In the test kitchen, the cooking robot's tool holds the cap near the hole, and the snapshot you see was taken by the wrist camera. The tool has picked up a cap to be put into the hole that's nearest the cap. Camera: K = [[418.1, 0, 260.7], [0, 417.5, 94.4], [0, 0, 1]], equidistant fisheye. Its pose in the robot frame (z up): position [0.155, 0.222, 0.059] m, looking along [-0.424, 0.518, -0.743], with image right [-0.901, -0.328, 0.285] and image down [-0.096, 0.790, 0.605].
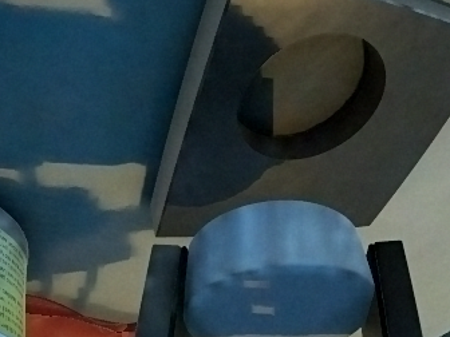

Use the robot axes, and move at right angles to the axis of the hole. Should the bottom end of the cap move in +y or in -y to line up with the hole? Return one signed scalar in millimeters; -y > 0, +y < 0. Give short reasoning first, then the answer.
Move right ≈ 24.6 mm, along [-0.78, -0.63, 0.00]
Move away from the camera ≈ -9.7 mm, along [-0.63, 0.78, 0.00]
y: 24.6 × -0.63 + -9.7 × 0.78 = -23.1 mm
Answer: 23.1

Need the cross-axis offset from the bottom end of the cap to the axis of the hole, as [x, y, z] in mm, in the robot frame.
[-13.1, -23.0, 0.0]

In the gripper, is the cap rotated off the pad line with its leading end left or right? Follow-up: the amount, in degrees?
Left, 6°

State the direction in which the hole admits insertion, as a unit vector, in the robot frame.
[0.00, 0.00, -1.00]

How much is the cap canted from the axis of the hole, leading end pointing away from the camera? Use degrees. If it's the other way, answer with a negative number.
13

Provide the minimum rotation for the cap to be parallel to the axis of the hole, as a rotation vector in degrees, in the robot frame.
[-5, -14, 0]

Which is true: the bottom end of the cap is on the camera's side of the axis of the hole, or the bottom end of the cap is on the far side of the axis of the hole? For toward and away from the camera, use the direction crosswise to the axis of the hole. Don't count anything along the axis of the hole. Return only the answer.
Far side

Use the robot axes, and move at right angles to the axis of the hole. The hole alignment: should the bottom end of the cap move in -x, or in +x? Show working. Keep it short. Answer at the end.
Move right ≈ 24.6 mm, along [-0.78, -0.63, 0.00]
Move away from the camera ≈ -9.7 mm, along [-0.63, 0.78, 0.00]
x: 24.6 × -0.78 + -9.7 × -0.63 = -13.1 mm
Answer: -x

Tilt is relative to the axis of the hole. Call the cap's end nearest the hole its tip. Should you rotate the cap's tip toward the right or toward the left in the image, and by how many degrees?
Toward the left, 8°

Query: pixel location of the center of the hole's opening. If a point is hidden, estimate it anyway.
(315, 103)

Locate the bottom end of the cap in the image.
(274, 261)

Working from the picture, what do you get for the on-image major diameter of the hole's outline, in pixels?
160 px

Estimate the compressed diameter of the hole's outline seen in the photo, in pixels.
111 px

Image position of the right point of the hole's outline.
(385, 70)

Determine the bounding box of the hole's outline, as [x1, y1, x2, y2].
[237, 32, 385, 159]

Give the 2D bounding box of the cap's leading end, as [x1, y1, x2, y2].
[186, 200, 360, 306]

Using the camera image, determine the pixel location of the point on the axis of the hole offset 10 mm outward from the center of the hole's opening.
(331, 129)

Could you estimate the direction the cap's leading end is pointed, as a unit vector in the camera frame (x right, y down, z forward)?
[-0.08, -0.50, 0.86]

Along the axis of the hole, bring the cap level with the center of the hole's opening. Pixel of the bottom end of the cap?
(240, 165)

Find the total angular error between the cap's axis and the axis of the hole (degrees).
15°
